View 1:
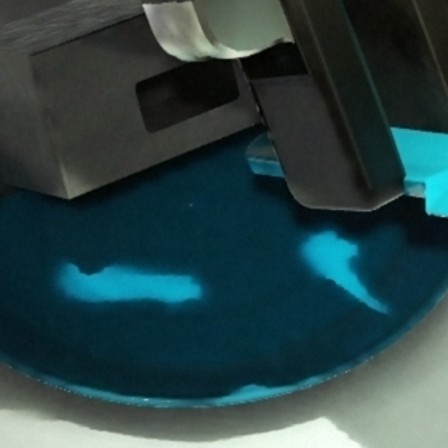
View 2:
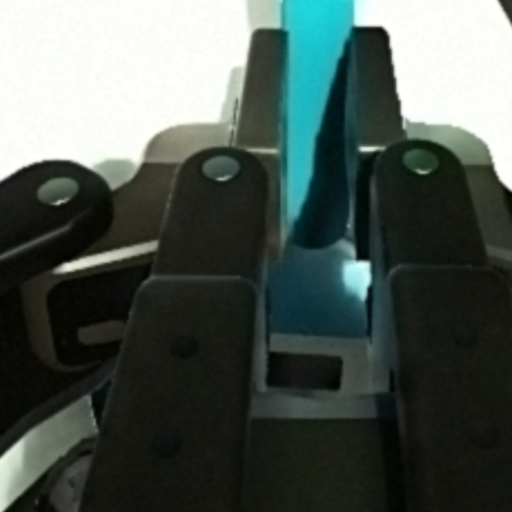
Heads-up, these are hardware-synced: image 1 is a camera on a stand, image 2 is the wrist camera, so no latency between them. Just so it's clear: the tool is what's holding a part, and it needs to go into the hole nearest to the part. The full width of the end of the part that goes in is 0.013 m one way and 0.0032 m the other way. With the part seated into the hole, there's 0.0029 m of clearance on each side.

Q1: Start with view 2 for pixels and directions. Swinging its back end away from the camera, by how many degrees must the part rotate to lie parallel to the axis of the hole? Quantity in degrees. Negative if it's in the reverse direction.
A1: 2
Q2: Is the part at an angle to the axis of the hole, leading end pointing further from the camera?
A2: Yes
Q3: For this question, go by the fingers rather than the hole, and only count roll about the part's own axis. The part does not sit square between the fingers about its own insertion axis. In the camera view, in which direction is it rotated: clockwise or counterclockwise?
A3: Counterclockwise
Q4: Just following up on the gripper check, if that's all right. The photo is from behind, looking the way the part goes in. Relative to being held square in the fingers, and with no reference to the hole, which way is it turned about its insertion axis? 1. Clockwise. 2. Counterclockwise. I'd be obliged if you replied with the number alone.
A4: 2
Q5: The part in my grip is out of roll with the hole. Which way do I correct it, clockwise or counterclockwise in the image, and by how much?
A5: Clockwise, by 11°.
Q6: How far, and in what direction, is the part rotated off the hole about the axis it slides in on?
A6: 11 degrees counterclockwise
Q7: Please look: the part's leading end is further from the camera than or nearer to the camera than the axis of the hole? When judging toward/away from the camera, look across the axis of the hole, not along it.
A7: Further
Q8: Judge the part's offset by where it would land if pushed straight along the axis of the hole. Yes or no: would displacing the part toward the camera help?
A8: Yes
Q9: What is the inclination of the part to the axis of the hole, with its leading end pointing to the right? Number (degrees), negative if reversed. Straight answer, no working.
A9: 0
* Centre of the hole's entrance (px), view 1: (187, 91)
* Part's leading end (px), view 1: (264, 142)
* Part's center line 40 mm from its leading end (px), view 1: (406, 160)
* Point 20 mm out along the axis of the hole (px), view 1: (250, 101)
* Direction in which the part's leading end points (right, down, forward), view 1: [-0.55, -0.10, 0.83]
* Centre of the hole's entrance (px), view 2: (296, 370)
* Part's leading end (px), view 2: (315, 245)
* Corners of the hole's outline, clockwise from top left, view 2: (254, 350), (343, 356), (340, 391), (247, 384)
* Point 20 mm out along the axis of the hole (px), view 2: (295, 291)
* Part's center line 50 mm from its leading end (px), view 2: (317, 17)
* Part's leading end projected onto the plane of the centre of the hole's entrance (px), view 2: (315, 352)
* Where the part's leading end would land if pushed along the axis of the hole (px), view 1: (178, 126)
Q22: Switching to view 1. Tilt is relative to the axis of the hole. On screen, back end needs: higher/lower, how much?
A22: Lower, 2°
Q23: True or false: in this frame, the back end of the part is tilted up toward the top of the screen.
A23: True
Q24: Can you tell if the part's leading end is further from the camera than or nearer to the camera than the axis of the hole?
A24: Nearer
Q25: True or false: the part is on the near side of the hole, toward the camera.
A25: True
